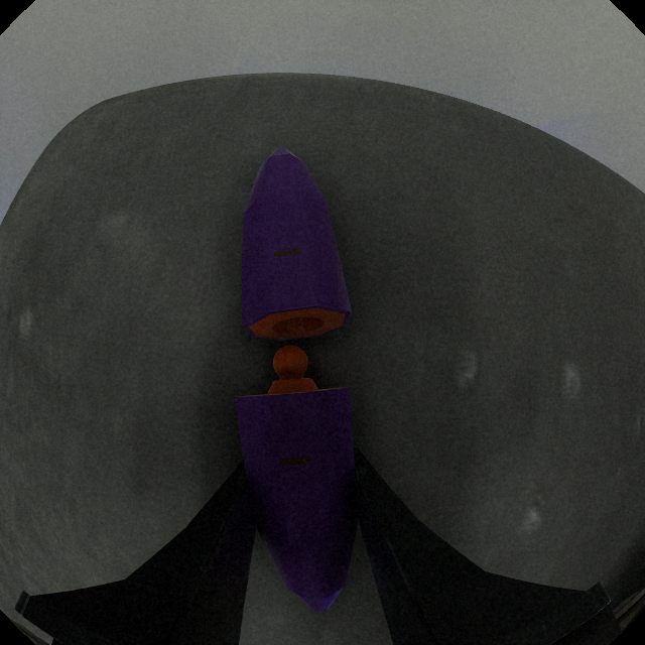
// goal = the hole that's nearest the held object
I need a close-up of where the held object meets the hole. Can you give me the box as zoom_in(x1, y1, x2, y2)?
zoom_in(220, 300, 380, 460)
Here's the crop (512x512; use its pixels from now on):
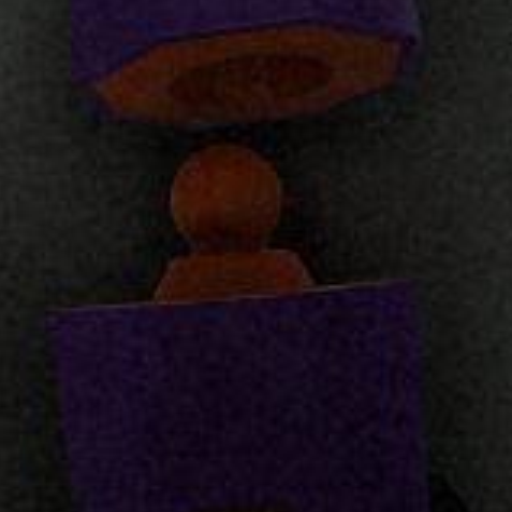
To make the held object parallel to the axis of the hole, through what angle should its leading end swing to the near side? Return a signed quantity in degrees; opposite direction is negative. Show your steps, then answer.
If it were straight, the held object would be seen about 78° from end-on
It's seen about 82° from end-on
Its back end leans 82 - 78 = 4° to the far side, so its leading end points to the near side
Answer: -4
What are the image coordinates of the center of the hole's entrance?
(250, 81)
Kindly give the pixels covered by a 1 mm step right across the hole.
9.8
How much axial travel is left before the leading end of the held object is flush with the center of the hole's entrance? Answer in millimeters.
6.2 mm
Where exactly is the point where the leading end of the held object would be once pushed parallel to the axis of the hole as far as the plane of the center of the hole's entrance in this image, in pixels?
(215, 85)
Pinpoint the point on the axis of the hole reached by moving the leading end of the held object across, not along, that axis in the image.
(257, 141)
